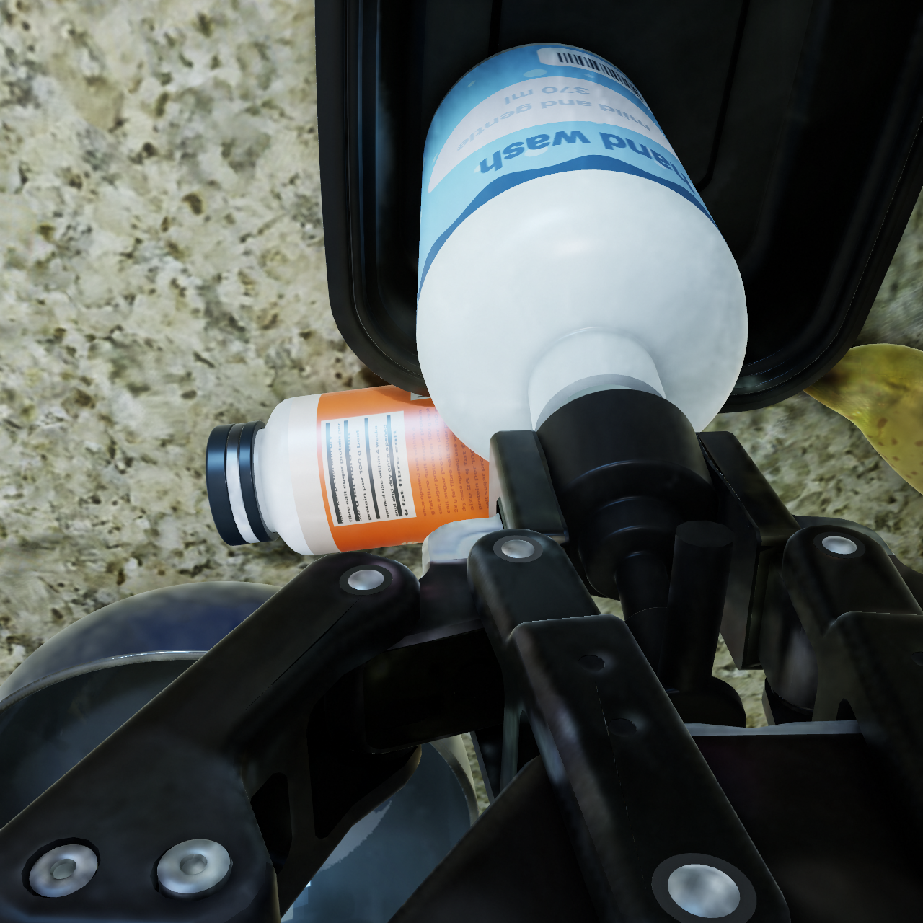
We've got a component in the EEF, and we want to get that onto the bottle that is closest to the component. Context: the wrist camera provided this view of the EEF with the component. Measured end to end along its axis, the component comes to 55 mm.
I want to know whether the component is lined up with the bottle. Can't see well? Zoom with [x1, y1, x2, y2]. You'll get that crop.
[210, 350, 780, 920]
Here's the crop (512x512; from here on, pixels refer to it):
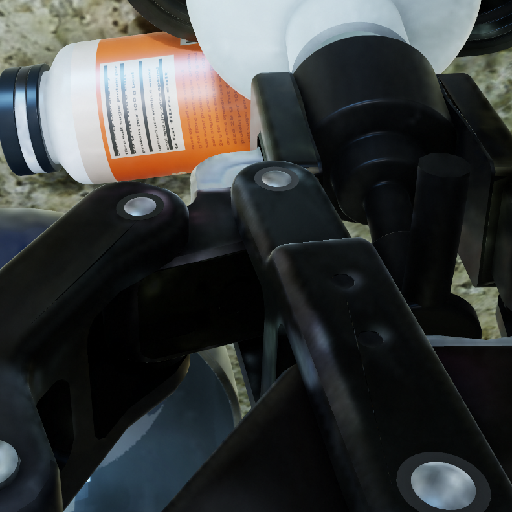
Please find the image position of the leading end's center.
(360, 96)
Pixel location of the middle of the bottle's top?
(353, 76)
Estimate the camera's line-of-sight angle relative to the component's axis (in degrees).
39°
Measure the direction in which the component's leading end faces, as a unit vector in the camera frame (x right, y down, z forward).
[-0.04, -0.62, 0.79]
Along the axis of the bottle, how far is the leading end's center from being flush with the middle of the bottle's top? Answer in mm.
10.9 mm
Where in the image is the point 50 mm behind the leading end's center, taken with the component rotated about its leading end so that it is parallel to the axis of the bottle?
(411, 299)
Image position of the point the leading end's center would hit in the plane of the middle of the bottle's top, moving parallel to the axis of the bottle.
(352, 64)
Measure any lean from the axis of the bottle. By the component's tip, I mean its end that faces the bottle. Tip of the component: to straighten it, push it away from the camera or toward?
Away
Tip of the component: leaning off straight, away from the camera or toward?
Toward
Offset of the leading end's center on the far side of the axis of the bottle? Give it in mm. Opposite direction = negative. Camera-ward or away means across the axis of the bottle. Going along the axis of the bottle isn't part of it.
-2.7
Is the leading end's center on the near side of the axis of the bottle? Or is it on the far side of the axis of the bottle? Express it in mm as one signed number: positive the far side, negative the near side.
-2.7
